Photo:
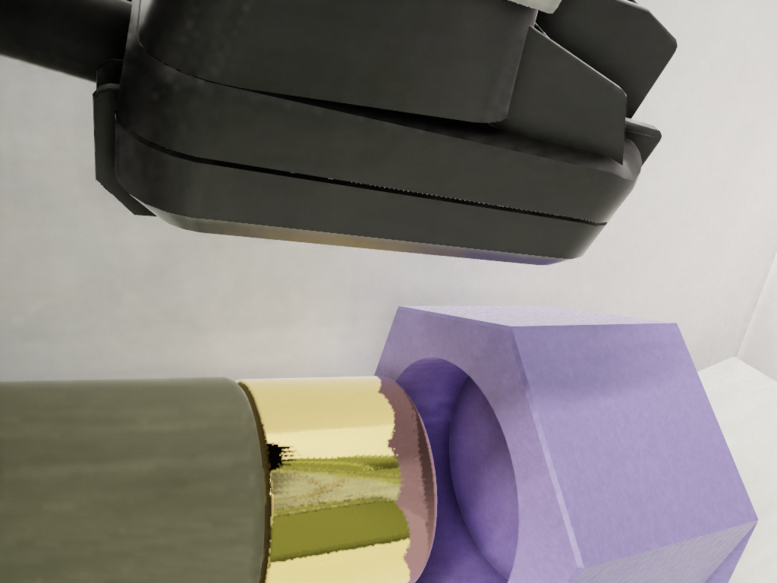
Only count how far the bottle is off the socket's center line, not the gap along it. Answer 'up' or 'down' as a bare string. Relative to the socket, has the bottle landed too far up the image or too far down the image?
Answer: up
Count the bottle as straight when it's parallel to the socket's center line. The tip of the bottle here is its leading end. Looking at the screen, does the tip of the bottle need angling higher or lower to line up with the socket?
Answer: Higher
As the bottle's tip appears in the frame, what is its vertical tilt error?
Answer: Tip tilted down
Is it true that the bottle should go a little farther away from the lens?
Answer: No
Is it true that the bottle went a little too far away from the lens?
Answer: Yes
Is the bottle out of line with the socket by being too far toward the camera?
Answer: No
